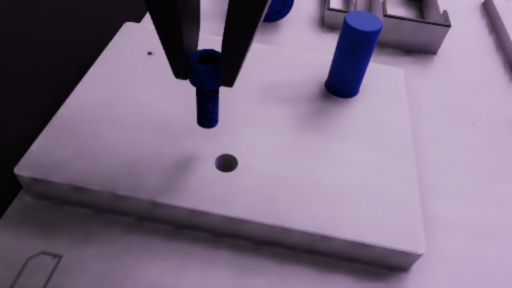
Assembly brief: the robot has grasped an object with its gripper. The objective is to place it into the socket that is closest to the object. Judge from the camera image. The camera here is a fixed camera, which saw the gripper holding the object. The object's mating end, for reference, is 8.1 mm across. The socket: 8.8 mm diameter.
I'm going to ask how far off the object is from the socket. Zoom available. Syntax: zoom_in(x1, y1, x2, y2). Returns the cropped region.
zoom_in(140, 40, 290, 190)
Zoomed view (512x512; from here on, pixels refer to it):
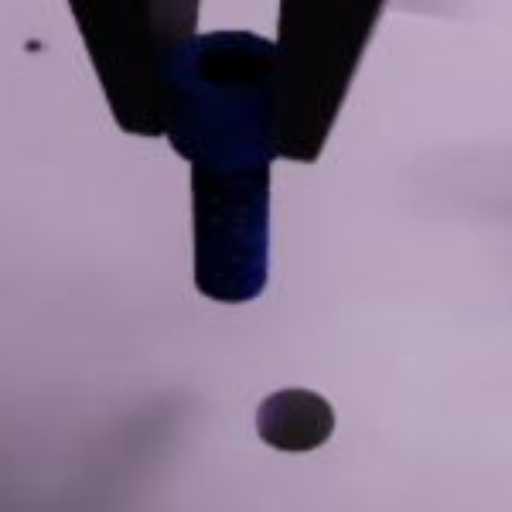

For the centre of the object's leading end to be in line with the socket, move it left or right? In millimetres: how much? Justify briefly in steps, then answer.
Leading end at (231, 281), socket at (294, 419)
Gap along the axis ≈ 12.3 mm
Pushed straight in, it lands at (233, 352)
Its miss has a component of 60.3 px left
Scale that way ≈ 8.64 px/mm
Offset = 60.3 / 8.64 = 7.0 mm
Final answer: right, 7.0 mm

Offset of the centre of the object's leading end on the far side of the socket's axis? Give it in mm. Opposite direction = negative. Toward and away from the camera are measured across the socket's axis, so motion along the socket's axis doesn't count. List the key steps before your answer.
Leading end at (231, 281), socket at (294, 419)
Gap along the axis ≈ 12.3 mm
Pushed straight in, it lands at (233, 352)
Its miss has a component of 66.8 px to the far side
Scale that way ≈ 6.66 px/mm
Offset = 66.8 / 6.66 = 10.0 mm
Final answer: +10.0
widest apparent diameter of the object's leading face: 73 px
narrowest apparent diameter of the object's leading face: 50 px
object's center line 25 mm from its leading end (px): (229, 94)
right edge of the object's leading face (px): (268, 281)
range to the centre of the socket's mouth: 14.8 cm
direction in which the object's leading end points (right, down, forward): [-0.09, 0.68, 0.72]
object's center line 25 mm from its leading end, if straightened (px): (225, 102)
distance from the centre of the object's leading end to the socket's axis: 12.2 mm
